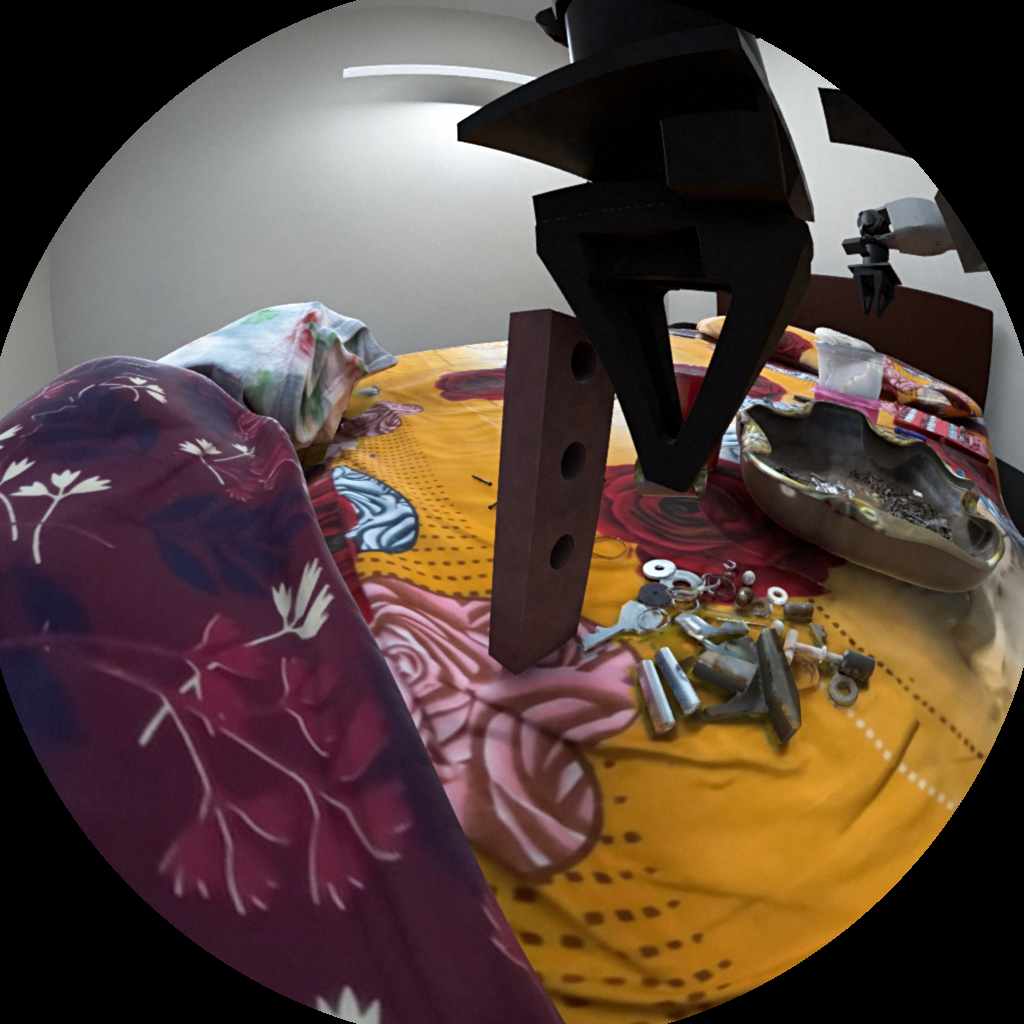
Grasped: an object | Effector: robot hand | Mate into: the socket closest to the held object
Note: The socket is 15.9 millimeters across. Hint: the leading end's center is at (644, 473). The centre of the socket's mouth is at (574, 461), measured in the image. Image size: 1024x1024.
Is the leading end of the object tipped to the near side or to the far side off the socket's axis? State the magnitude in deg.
far side, 6.6°
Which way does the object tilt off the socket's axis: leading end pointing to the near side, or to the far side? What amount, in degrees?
far side, 6.6°
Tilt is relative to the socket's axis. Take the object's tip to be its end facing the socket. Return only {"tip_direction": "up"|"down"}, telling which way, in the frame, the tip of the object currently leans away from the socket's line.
{"tip_direction": "down"}
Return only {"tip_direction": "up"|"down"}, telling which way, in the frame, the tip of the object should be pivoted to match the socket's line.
{"tip_direction": "up"}
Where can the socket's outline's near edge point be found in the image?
(561, 459)
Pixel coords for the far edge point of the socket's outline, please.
(585, 464)
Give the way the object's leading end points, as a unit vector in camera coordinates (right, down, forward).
[-0.64, -0.05, 0.76]
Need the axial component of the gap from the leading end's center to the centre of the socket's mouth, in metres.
0.030 m
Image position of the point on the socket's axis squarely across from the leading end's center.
(643, 481)
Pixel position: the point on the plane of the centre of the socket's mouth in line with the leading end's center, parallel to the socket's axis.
(574, 455)
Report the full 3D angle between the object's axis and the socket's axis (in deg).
15.3°
